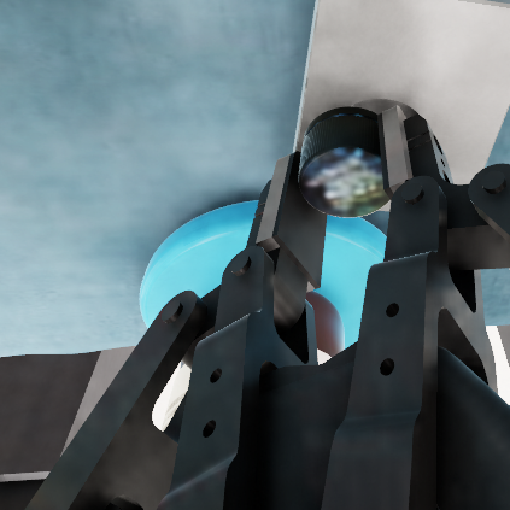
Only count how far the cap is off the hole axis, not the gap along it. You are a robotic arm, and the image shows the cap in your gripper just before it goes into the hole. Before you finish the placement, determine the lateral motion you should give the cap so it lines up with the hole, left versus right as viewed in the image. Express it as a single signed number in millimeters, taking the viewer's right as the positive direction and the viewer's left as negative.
+9.7 mm
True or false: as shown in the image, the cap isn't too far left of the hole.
False
